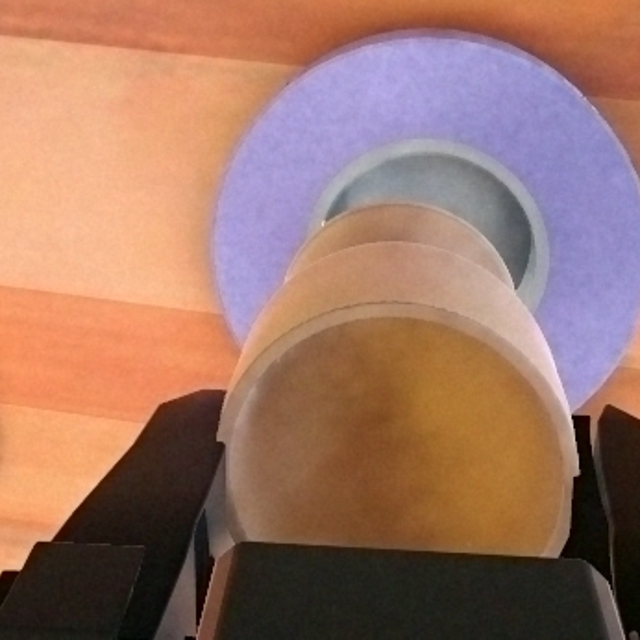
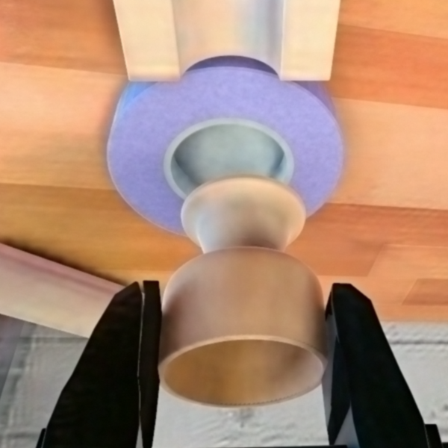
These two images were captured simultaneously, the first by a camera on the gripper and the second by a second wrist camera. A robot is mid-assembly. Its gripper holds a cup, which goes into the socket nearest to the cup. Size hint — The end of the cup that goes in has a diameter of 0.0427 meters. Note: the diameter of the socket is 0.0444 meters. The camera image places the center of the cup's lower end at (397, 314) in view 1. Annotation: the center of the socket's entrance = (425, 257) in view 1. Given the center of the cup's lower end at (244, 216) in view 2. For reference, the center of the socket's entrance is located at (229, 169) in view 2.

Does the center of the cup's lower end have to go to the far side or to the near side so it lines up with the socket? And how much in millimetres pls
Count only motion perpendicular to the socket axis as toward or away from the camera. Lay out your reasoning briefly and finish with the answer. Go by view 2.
View 2: leading end at (244, 216), socket at (229, 169)
View 1: leading end at (397, 314), socket at (425, 257)
Let g be the gap along the axis, d the offset away from view 2's camera, and s the offset to the right in view 2
s ≈ 4.8 mm
In view 2 it looks 16.3 mm out along the axis: 0.69 g + 0.73 d - 0.01 s = 16.3
In view 1 it looks 10.4 mm out along the axis: 0.33 g - 0.94 d + 0.05 s = 10.4
Solving: g = 25.6 mm, d = -1.8 mm
=> 1.8 mm to the far side
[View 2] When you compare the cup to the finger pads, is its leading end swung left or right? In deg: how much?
1 deg left
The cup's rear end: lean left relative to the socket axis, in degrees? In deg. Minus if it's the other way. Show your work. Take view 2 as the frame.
Leading end at (244, 216)
50 mm back along its center line: (244, 356)
If it were straight, that would be at (249, 354)
The difference has a component of 5.0 px left
At about 3.67 px/mm, that's 5.0 / 3.67 = 1.4 mm
Its rear end leans asin(1.4 / 50) = 2° that way, so its leading end points right
=> +2
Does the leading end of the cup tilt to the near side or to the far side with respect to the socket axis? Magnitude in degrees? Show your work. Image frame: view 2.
If it were straight, the cup would be seen about 49° from end-on
It's seen about 50° from end-on
Its rear end leans 50 - 49 = 1° to the far side, so its leading end points to the near side
=> 1 deg to the near side
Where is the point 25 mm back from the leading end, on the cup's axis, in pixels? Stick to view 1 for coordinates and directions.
(396, 373)
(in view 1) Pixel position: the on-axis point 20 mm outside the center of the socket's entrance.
(424, 293)
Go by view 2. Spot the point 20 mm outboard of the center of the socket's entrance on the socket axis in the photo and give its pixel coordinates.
(230, 207)
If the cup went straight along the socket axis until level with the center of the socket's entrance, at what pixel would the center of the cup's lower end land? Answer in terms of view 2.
(242, 165)
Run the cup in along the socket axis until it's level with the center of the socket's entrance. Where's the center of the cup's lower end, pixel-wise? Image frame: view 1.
(402, 265)
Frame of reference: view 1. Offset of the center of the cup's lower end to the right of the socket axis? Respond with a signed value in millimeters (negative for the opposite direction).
-4.6
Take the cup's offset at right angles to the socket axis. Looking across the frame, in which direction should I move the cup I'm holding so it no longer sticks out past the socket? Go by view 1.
To the right.
